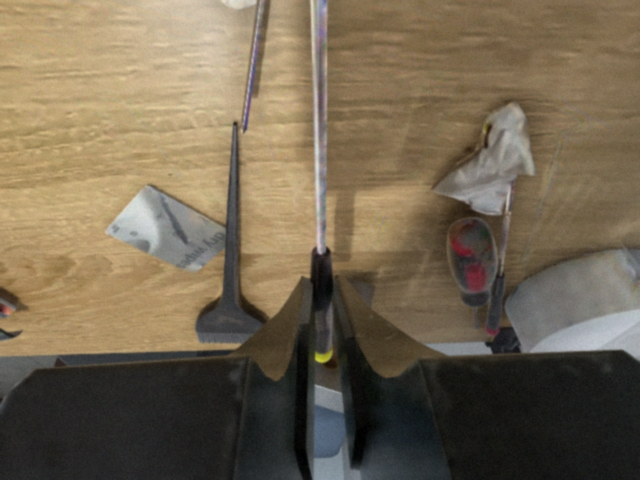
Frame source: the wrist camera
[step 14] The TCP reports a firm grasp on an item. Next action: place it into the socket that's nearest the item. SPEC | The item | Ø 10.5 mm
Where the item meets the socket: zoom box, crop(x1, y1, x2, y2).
crop(290, 320, 390, 420)
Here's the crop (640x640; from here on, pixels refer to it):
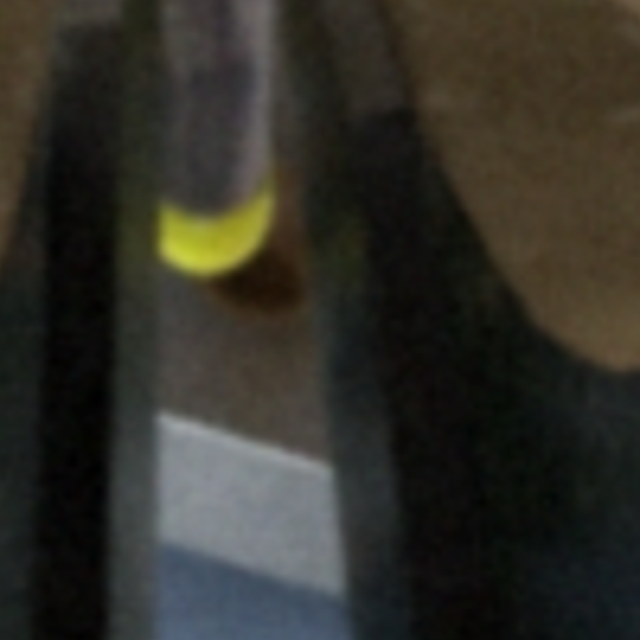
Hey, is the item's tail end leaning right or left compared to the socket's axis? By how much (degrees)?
7 degrees left
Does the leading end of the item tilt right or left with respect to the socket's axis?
Right
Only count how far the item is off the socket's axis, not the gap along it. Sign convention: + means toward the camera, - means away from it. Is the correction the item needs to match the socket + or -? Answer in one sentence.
The correction is -.
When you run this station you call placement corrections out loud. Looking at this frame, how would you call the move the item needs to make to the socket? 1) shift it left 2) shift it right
2
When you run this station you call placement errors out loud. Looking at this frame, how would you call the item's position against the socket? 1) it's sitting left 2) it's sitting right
1
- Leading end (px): (206, 217)
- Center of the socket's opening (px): (263, 242)
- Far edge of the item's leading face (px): (225, 162)
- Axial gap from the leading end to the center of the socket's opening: 8.3 mm
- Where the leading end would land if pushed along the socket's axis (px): (193, 257)
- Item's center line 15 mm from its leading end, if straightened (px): (231, 139)
